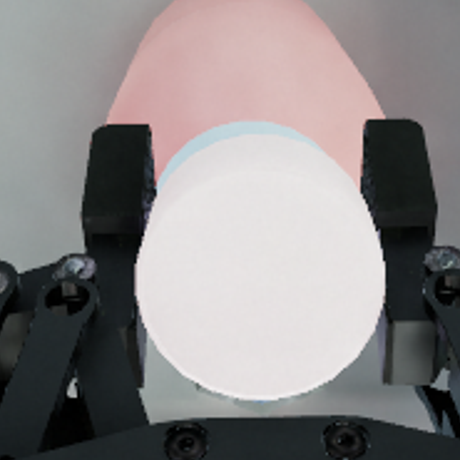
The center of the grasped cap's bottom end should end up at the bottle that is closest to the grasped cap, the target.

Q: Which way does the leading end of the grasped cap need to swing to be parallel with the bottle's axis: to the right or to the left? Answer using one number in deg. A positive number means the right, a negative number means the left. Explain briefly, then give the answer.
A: Leading end at (259, 245)
10 mm back along its center line: (260, 269)
If it were straight, that would be at (262, 268)
The difference has a component of 2.0 px to the left
At about 8.1 px/mm, that's 2.0 / 8.1 = 0.2 mm
Its tail end leans asin(0.2 / 10) = 1° that way, so its leading end points to the right
Final answer: -1
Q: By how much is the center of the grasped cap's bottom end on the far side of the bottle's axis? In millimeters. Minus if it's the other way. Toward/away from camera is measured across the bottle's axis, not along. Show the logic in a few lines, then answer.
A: Leading end at (259, 245), bottle at (261, 329)
Gap along the axis ≈ 3.3 mm
Pushed straight on, it lands at (258, 238)
Its miss has a component of 91.1 px nearer to the camera
Scale that way ≈ 7.08 px/mm
Offset = 91.1 / 7.08 = 12.9 mm
Final answer: -12.9
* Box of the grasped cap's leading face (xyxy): [146, 134, 373, 352]
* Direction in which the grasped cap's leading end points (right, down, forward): [0.00, -0.20, 0.98]
